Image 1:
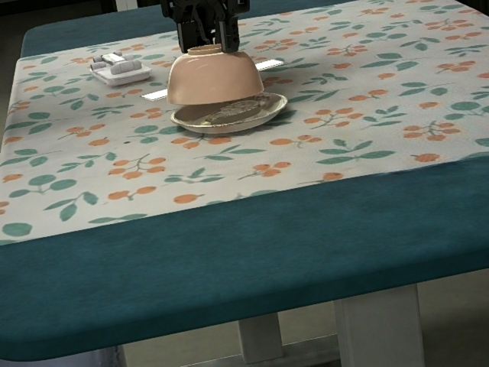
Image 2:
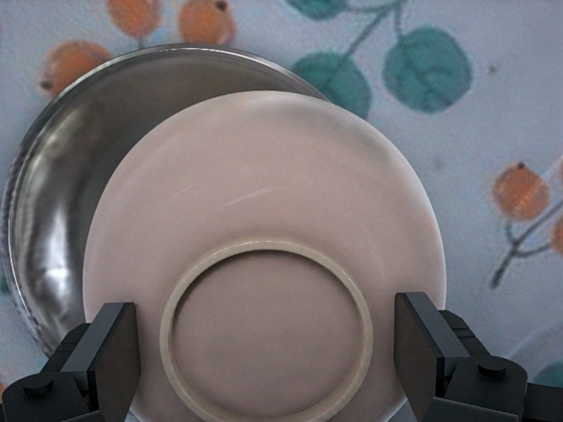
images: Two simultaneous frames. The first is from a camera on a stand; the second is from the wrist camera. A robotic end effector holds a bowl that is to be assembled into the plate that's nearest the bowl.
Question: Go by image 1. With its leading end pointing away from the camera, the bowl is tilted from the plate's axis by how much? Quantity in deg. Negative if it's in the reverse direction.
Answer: -5.7

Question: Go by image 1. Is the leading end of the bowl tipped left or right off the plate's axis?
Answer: left

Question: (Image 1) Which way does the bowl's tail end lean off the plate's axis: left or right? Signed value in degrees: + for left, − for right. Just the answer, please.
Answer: -1.5

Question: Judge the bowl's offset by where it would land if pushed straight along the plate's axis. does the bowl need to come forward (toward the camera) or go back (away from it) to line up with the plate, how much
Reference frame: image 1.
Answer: forward, 24 mm

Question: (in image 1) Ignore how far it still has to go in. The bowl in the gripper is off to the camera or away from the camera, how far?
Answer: Away from the camera, 24 mm.

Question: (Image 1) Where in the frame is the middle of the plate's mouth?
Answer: (229, 108)

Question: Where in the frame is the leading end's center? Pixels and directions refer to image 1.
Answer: (215, 95)

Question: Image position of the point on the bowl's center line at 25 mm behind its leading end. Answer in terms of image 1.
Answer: (212, 75)

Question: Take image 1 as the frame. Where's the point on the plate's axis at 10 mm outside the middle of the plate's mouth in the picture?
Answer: (227, 100)

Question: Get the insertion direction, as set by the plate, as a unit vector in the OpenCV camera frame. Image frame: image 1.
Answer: [0.14, 0.94, 0.32]

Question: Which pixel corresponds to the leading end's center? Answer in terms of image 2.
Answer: (265, 267)

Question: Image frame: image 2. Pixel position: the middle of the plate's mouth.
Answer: (192, 244)

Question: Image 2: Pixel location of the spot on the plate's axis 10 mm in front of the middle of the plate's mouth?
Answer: (187, 250)

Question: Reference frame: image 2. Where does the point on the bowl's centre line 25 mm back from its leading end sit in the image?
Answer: (266, 293)

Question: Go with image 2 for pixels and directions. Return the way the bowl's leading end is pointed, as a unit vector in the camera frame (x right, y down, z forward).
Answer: [-0.03, -0.22, 0.97]

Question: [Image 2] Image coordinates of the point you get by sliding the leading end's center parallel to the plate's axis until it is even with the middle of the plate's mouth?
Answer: (267, 259)

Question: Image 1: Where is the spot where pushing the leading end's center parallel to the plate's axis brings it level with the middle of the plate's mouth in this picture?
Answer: (216, 104)
